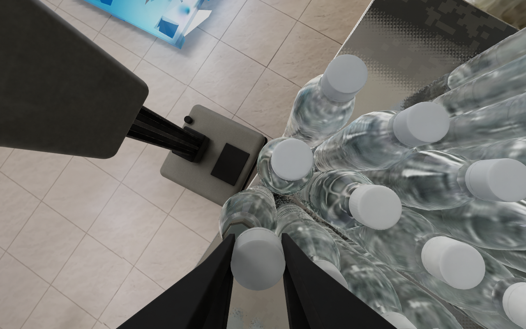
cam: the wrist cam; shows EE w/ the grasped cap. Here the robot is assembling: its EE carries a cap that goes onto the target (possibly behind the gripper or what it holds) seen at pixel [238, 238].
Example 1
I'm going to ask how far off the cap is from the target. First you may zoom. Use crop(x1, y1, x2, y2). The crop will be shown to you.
crop(180, 190, 290, 300)
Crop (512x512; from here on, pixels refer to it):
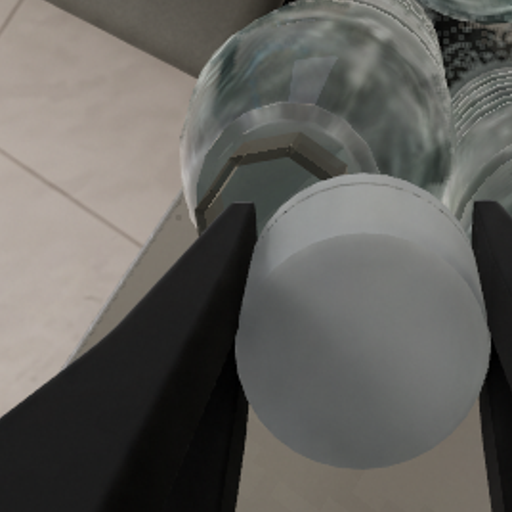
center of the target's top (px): (273, 227)
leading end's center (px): (363, 281)
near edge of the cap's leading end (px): (401, 177)
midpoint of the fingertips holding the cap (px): (364, 240)
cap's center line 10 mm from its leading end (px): (363, 331)
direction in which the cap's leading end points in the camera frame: [-0.03, -0.10, 0.99]
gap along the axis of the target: 15.4 mm
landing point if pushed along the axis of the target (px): (369, 240)
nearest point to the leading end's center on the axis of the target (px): (252, 266)

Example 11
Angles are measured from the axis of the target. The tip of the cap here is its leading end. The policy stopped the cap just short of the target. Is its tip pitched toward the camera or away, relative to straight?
Its tip is pitched toward the camera.

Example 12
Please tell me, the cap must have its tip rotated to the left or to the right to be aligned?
To the right.

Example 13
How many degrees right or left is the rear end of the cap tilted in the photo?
7° right.

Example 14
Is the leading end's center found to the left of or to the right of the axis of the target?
right

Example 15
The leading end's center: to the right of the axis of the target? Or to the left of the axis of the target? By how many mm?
right, 13.6 mm
